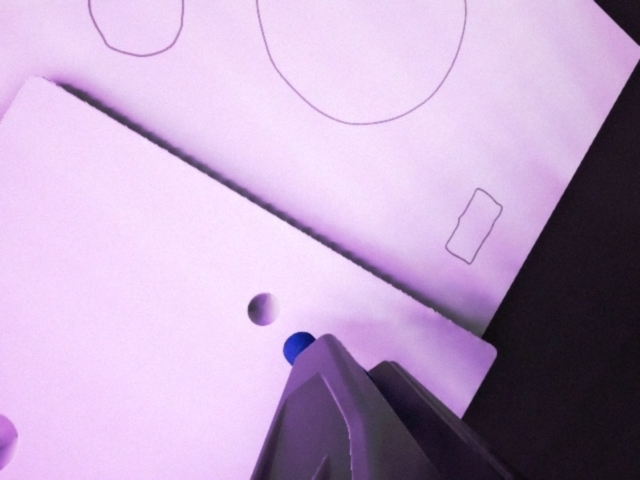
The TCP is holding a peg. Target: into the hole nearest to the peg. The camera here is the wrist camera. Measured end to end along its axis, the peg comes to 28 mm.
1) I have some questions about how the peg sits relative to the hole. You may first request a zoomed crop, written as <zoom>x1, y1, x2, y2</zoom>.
<zoom>210, 270, 340, 400</zoom>
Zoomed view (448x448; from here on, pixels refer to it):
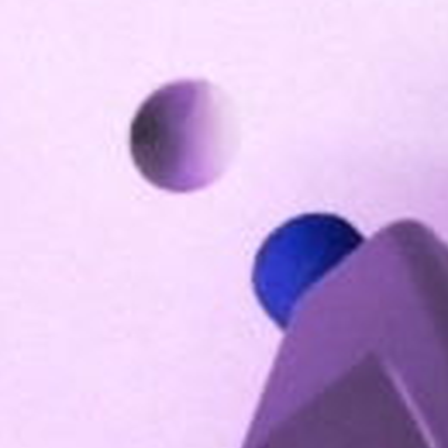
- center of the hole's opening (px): (188, 135)
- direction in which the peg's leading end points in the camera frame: [-0.34, -0.17, 0.93]
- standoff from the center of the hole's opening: 26.3 mm
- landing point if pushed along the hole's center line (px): (200, 156)
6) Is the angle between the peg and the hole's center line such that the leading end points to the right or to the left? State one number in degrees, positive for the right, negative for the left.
0
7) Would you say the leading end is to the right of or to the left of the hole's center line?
right
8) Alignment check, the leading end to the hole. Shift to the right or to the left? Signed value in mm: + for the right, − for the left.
-1.0
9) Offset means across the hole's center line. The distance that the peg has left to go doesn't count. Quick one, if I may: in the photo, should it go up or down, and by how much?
Up, 1.7 mm
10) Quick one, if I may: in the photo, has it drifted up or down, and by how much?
Down, 1.7 mm
